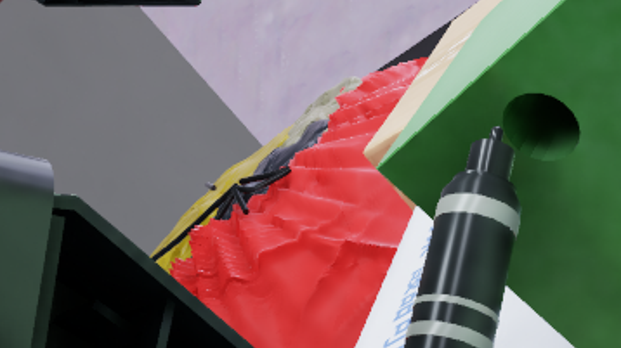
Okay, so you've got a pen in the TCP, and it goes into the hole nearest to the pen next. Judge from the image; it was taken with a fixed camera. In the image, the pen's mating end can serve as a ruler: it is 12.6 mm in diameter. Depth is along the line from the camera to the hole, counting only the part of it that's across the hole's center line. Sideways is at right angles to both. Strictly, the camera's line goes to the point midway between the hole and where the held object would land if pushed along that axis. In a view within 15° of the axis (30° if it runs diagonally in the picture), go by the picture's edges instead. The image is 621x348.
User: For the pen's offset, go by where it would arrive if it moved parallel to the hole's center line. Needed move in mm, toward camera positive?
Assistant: -3.0 mm
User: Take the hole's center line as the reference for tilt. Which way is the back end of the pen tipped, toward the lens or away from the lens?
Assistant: Away from the lens
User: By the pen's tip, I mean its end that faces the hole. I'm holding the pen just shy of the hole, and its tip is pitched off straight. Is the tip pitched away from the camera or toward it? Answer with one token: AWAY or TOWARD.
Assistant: TOWARD
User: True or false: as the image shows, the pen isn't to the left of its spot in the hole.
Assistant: False
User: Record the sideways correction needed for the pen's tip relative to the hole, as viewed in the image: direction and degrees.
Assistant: Right, 15°
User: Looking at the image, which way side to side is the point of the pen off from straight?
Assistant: Left
